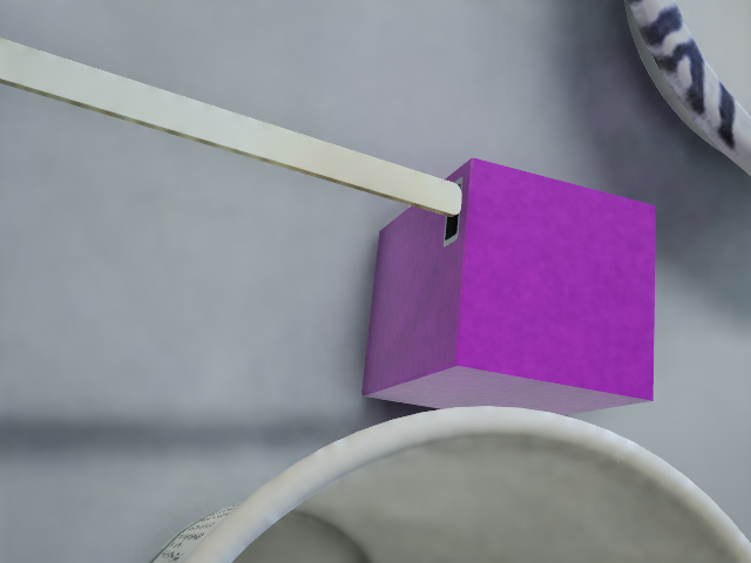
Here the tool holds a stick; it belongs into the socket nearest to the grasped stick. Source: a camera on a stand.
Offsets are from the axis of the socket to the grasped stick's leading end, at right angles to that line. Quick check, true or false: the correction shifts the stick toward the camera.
False
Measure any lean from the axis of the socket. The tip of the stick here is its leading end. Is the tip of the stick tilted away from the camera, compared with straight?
Yes
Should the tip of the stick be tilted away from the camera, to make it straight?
No
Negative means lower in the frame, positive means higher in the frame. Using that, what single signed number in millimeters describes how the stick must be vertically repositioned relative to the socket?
-2.2 mm
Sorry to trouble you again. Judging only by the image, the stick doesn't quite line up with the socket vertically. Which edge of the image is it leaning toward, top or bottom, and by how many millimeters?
Top, 2.2 mm
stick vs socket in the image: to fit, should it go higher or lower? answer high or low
low
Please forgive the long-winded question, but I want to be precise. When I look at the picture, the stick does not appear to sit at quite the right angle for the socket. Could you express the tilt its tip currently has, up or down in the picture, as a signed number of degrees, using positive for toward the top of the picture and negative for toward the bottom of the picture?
-3°
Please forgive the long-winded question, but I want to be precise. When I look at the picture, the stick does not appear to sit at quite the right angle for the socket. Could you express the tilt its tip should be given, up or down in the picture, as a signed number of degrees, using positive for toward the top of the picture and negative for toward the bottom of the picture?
+3°
